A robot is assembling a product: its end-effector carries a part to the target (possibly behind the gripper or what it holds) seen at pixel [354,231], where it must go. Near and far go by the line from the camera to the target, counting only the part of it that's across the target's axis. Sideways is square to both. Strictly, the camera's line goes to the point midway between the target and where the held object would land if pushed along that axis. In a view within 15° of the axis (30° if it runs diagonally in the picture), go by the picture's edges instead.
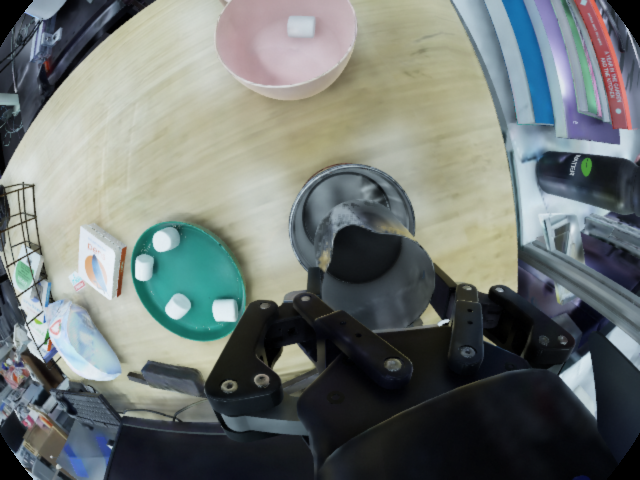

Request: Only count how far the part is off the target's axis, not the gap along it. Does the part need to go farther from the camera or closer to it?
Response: Closer to the camera, by 12 mm.
